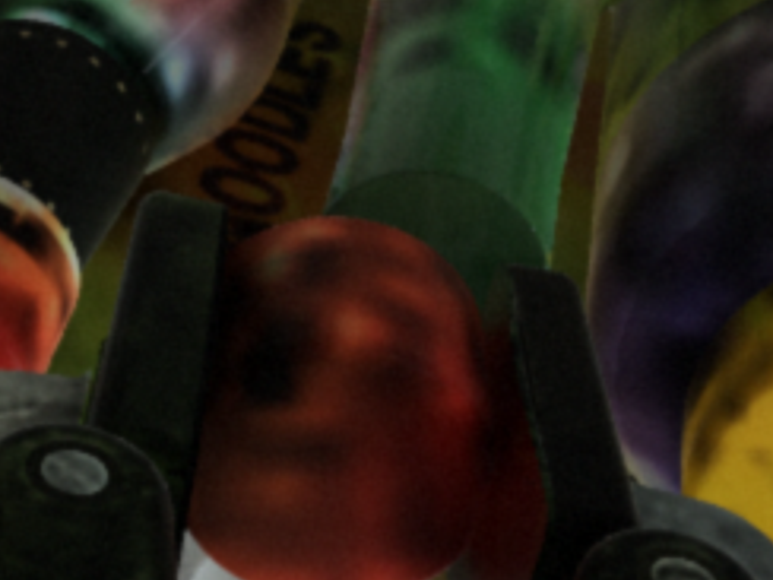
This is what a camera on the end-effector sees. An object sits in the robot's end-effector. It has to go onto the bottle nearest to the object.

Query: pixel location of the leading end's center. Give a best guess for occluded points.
(334, 345)

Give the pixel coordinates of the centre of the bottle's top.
(429, 270)

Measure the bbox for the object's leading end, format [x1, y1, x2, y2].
[186, 215, 483, 464]

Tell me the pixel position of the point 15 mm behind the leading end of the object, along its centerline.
(332, 457)

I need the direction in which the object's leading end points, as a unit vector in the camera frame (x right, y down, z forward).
[0.00, -0.54, 0.84]

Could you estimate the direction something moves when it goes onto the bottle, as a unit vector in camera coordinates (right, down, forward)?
[0.15, -0.60, 0.78]

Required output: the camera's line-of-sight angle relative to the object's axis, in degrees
34°

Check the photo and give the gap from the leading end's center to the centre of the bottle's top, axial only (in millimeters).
15 mm

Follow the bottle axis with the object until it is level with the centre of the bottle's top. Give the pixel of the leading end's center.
(362, 239)

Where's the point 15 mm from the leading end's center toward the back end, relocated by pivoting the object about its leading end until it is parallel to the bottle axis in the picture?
(302, 468)

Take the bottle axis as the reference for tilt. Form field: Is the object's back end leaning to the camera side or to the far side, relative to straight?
The back end leans 6° to the camera side.

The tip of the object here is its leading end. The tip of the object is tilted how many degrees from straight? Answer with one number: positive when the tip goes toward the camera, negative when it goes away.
-6°

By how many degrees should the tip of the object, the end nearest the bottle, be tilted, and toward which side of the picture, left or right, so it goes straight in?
8° to the right

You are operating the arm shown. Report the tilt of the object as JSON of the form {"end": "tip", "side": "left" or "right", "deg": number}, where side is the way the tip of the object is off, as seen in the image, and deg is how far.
{"end": "tip", "side": "left", "deg": 8}

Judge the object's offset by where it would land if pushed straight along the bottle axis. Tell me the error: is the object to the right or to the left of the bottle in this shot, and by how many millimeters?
To the left, 6 millimeters

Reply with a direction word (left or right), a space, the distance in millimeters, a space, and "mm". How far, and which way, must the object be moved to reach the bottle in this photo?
right 6 mm

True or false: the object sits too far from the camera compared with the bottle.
False

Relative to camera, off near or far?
Near
